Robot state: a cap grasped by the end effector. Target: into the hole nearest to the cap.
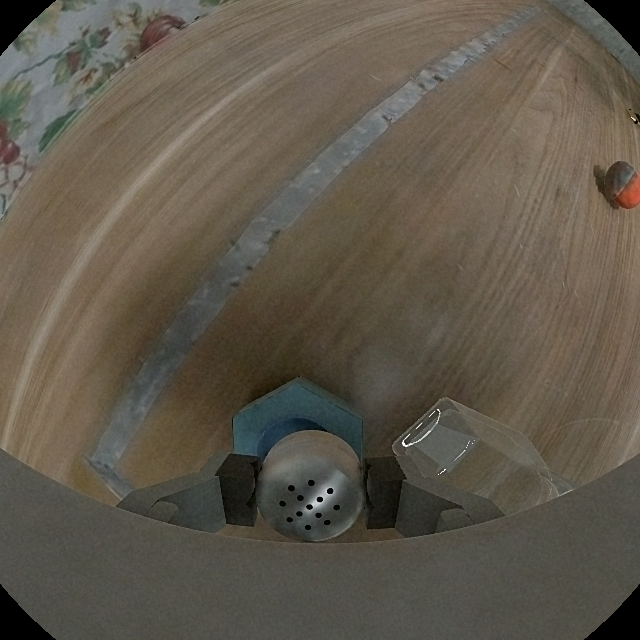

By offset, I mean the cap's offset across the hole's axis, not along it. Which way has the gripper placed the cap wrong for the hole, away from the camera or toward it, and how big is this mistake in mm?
Toward the camera, 3.3 mm.
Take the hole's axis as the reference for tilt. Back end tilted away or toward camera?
toward
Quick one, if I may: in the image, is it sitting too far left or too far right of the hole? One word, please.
right
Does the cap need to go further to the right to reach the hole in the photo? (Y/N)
N
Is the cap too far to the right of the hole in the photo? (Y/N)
Y
